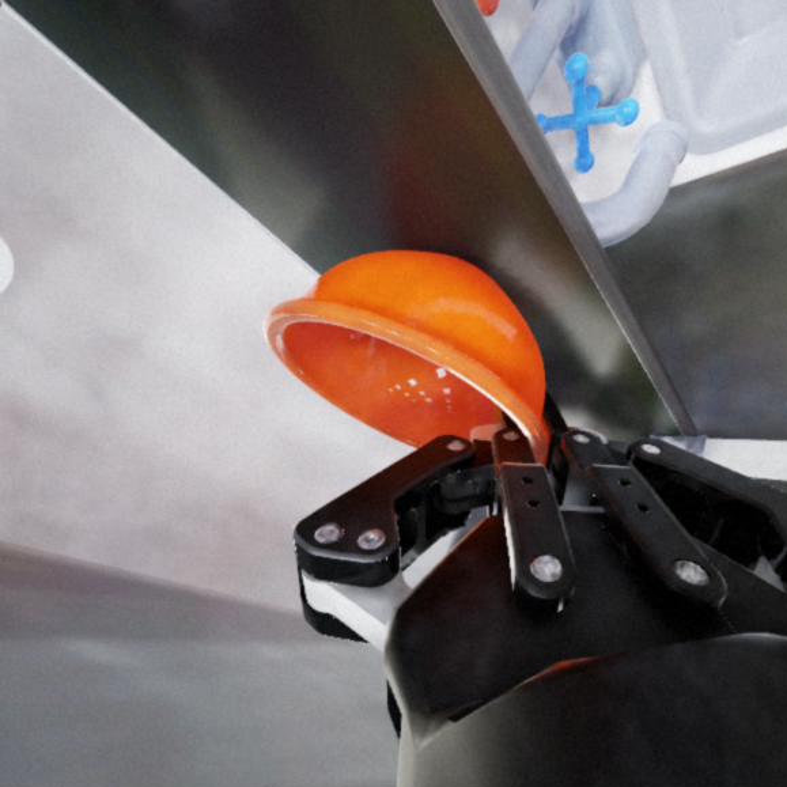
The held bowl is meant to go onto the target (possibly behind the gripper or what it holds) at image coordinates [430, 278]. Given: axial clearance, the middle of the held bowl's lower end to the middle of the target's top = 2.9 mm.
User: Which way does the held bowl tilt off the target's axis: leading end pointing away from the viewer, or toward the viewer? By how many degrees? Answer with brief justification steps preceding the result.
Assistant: If it were straight, the held bowl would be seen about 57° from end-on
It's seen about 57° from end-on
Its tail end leans 57 - 57 = 0°
Final answer: 0°
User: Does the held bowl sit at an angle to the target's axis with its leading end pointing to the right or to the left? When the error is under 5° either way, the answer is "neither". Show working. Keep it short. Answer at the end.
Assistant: Leading end at (455, 298)
50 mm back along its center line: (403, 403)
If it were straight, that would be at (404, 404)
The difference has a component of 1.6 px to the left
At about 2.68 px/mm, that's 1.6 / 2.68 = 0.6 mm
Its tail end leans asin(0.6 / 50) = 1° that way, so its leading end points to the right
Final answer: neither
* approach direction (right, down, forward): [0.39, -0.88, 0.26]
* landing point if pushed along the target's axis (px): (457, 292)
